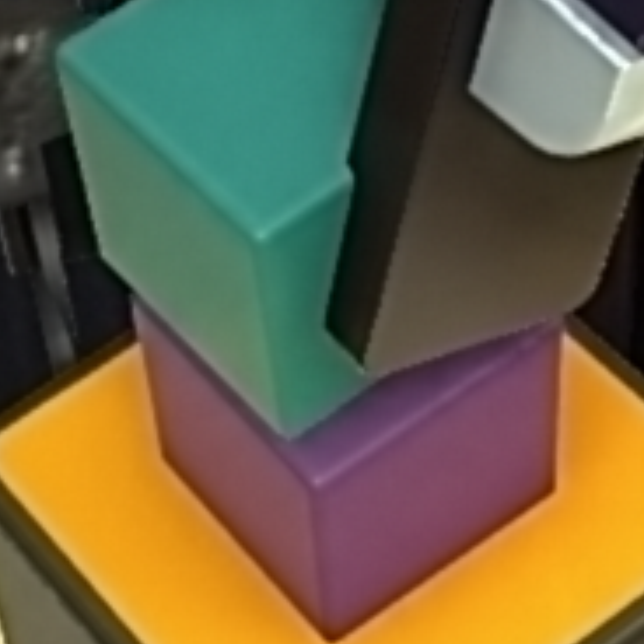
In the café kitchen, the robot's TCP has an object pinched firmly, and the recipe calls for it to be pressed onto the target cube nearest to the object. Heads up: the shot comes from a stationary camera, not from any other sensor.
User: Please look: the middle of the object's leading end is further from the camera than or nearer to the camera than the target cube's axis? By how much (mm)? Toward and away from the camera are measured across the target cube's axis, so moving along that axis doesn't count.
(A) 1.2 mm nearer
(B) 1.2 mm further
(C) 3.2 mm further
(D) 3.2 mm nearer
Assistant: C

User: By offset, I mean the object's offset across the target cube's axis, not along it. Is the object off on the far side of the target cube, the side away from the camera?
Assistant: Yes

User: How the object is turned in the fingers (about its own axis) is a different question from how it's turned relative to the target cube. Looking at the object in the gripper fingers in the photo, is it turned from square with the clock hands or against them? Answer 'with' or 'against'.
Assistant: against

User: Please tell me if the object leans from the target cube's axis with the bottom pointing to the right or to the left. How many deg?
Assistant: 1.3° right

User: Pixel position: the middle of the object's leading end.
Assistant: [313, 263]

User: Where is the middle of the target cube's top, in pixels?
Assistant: [342, 302]

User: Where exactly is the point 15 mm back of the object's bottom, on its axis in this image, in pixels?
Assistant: [298, 141]

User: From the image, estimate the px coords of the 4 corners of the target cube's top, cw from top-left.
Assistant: [122, 287], [368, 134], [571, 318], [313, 490]

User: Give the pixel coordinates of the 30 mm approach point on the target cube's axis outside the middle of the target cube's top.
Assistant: [323, 43]

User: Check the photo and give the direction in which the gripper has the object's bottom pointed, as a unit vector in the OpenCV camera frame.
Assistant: [0.17, 0.61, 0.77]

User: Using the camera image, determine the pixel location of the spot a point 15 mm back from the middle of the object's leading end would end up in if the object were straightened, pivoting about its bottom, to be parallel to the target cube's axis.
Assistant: [302, 140]
